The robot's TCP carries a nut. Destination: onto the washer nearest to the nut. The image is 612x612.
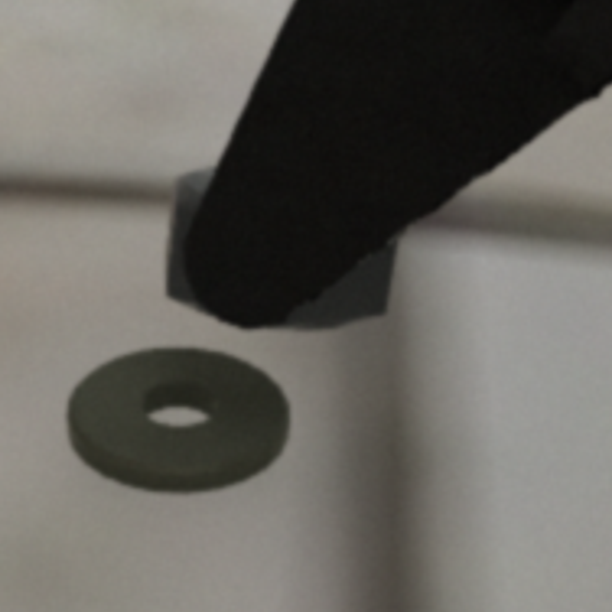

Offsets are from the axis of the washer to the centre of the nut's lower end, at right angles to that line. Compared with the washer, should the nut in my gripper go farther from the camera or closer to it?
It should go closer to the camera.
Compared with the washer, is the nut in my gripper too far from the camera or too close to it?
It's too far from the camera.
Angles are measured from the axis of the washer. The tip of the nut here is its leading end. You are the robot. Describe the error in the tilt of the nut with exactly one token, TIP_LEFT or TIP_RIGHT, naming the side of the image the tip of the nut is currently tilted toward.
TIP_LEFT
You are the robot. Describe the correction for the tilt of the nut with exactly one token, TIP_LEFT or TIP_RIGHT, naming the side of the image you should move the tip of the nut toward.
TIP_RIGHT
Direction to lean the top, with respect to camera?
Toward the camera.
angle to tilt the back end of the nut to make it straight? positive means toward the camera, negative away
+12.6°
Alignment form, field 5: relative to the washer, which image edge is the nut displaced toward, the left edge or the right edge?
Right edge
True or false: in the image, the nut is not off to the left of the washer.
True
